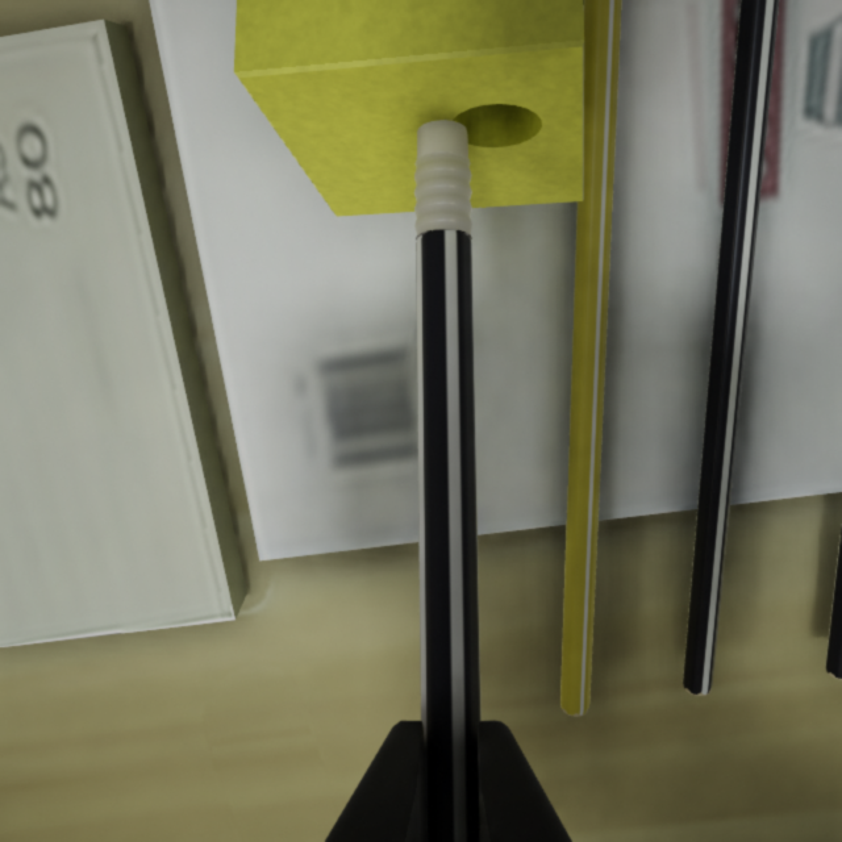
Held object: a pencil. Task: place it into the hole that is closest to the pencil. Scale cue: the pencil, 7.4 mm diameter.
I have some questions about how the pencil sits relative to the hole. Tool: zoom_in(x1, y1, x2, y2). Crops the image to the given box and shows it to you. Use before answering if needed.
zoom_in(300, 50, 640, 390)
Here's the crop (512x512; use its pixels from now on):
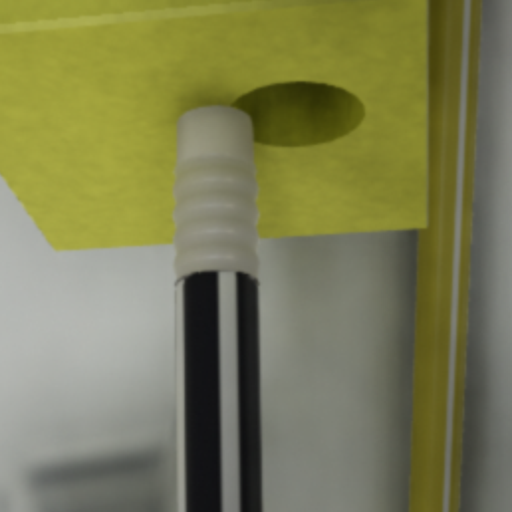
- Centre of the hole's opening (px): (295, 115)
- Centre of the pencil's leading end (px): (214, 117)
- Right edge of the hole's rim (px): (365, 114)
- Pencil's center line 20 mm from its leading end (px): (217, 339)
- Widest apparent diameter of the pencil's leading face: 76 px
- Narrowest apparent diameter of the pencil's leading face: 36 px
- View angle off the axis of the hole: 63 degrees
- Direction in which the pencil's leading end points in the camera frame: [-0.01, -0.99, 0.15]

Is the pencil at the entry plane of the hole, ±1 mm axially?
Yes
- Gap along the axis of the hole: 0.3 mm
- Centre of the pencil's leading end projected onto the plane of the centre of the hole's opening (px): (214, 113)

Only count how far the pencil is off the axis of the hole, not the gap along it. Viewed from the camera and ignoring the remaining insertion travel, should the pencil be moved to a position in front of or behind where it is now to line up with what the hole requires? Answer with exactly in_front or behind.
behind

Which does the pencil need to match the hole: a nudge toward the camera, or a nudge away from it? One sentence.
It needs a nudge away from the camera.
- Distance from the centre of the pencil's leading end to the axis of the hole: 7.1 mm
